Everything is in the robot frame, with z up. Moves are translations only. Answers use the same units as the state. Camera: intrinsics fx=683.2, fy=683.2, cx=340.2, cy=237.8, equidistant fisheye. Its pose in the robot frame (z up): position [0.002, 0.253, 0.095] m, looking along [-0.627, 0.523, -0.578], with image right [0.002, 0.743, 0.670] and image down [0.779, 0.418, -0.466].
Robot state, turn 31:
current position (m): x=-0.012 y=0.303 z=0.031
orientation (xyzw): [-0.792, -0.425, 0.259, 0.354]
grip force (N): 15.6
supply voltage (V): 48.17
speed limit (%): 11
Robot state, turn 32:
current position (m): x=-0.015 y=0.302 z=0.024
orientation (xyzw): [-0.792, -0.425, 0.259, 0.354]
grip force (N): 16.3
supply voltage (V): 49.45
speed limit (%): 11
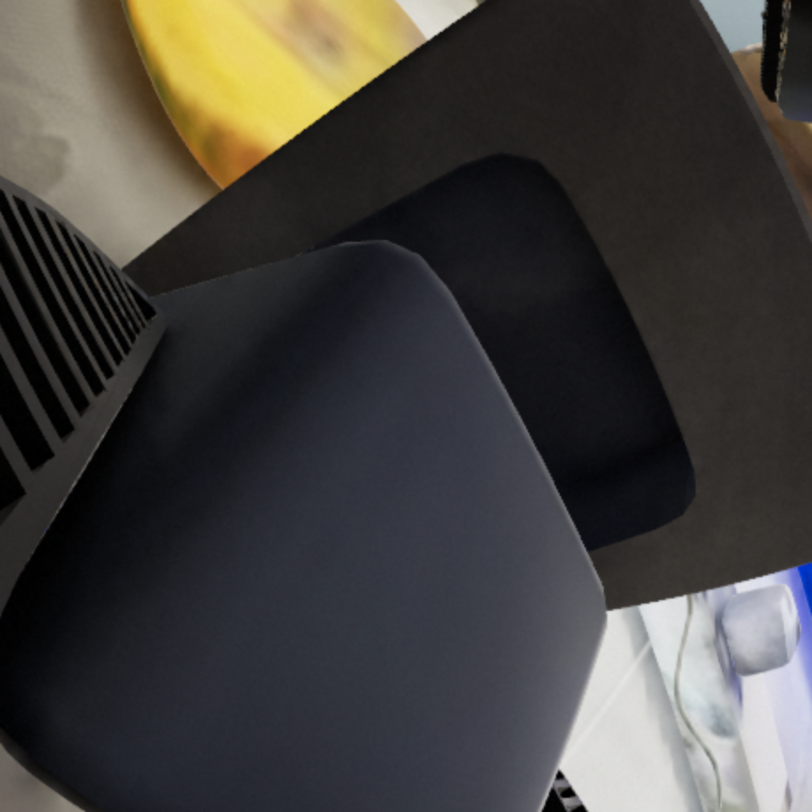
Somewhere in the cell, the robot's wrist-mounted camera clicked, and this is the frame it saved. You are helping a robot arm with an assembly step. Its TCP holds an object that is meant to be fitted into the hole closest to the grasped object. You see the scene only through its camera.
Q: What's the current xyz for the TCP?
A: x=-0.015 y=0.302 z=0.024
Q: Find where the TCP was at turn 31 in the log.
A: x=-0.012 y=0.303 z=0.031
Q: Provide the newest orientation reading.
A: [-0.792, -0.425, 0.259, 0.354]
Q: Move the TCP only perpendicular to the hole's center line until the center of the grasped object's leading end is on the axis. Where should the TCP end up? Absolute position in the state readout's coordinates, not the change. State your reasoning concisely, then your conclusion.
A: Now at x=-0.015 y=0.302 z=0.024
Move by x=0.004 y=0.004 z=0.002
x: -0.015 + 0.004 = -0.011
y: 0.302 + 0.004 = 0.306
z: 0.024 + 0.002 = 0.026
Final answer: x=-0.011 y=0.306 z=0.026
